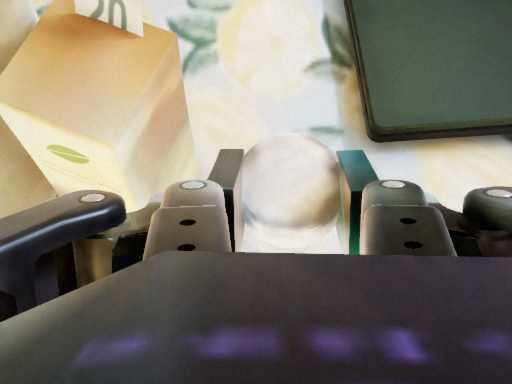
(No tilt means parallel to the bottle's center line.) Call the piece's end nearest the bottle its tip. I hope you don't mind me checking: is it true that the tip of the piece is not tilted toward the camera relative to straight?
Yes
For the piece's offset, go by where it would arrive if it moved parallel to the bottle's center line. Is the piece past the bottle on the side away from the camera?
Yes
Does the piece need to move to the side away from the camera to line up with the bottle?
No
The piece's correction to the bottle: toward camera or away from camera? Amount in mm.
Toward camera, 4.7 mm.
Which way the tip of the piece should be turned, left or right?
It should be turned to the left.
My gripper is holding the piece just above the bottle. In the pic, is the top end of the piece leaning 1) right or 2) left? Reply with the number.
2
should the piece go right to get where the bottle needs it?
yes
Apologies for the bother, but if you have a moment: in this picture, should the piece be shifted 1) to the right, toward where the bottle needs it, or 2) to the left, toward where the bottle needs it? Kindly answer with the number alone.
1
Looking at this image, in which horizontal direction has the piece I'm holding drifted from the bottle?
To the left.
